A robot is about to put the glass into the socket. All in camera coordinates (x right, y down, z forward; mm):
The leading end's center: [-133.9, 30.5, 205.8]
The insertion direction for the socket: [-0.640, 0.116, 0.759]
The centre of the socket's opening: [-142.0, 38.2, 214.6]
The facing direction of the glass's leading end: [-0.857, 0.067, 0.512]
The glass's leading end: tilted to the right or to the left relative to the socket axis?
left
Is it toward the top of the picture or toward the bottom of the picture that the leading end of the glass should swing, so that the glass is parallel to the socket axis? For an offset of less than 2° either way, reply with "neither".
neither
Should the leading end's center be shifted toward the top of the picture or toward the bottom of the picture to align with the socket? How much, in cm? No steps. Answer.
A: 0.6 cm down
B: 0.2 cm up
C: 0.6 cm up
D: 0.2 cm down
A
